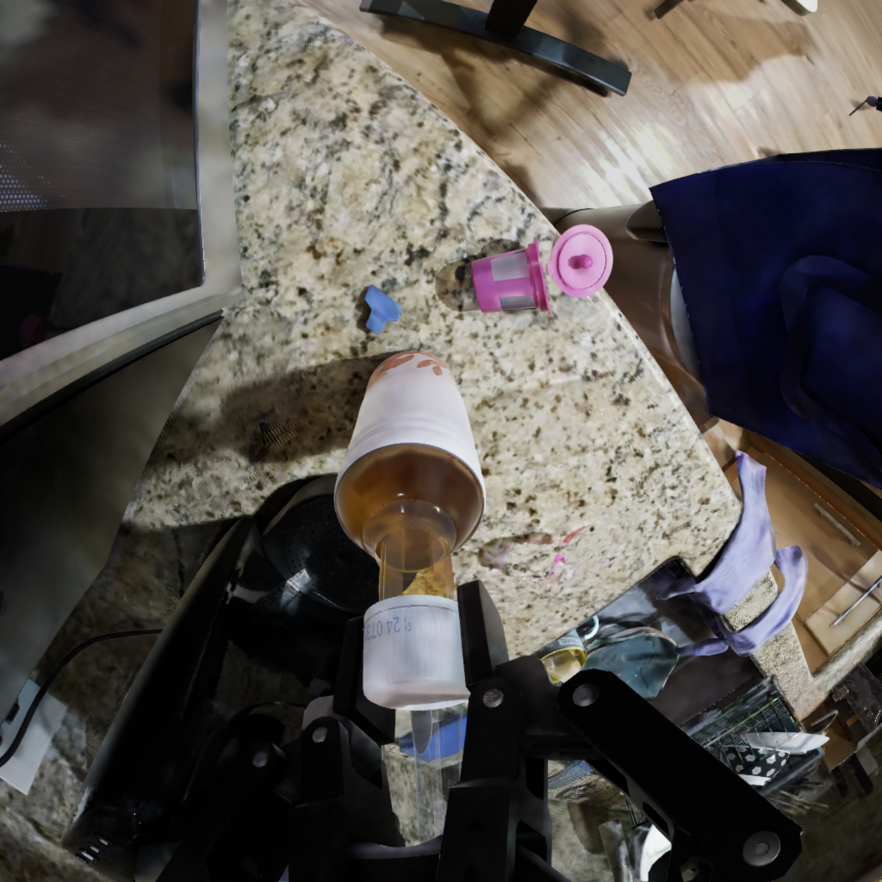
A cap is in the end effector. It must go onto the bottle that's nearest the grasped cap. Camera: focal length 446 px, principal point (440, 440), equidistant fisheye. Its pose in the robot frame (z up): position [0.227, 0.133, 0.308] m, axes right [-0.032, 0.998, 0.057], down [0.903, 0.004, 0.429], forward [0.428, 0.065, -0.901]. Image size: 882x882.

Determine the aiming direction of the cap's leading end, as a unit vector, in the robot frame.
[-0.26, -0.02, -0.96]
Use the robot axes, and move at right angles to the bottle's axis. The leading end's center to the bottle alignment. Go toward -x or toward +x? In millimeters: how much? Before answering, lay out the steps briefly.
Move to the right ≈ 0.1 mm, along [-0.01, 1.00, 0.00]
Move away from the viewer ≈ 4.9 mm, along [1.00, 0.01, 0.00]
x: 0.1 × -0.01 + 4.9 × 1.0 = 4.9 mm
Final answer: +x, 4.9 mm
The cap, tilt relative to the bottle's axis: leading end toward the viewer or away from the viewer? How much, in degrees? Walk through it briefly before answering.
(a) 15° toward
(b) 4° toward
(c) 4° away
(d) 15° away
Leading end at (416, 619)
20 mm back along its center line: (419, 682)
If it were straight, that would be at (417, 674)
The difference has a component of 10.7 px away from the viewer
At about 2.03 px/mm, that's 10.7 / 2.03 = 5.3 mm
Its tail end leans asin(5.3 / 20) = 15° that way, so its leading end points toward the viewer
Final answer: a
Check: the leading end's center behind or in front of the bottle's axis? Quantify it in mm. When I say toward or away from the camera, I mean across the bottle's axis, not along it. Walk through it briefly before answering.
Leading end at (416, 619), bottle at (416, 597)
Gap along the axis ≈ 13.7 mm
Pushed straight on, it lands at (415, 586)
Its miss has a component of 10.8 px toward the viewer
Scale that way ≈ 2.19 px/mm
Offset = 10.8 / 2.19 = 4.9 mm
Final answer: in front, 4.9 mm
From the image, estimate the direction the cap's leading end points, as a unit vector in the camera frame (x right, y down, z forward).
[-0.07, -0.65, 0.75]
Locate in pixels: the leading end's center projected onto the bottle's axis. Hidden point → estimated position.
(416, 629)
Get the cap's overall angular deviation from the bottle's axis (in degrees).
15°
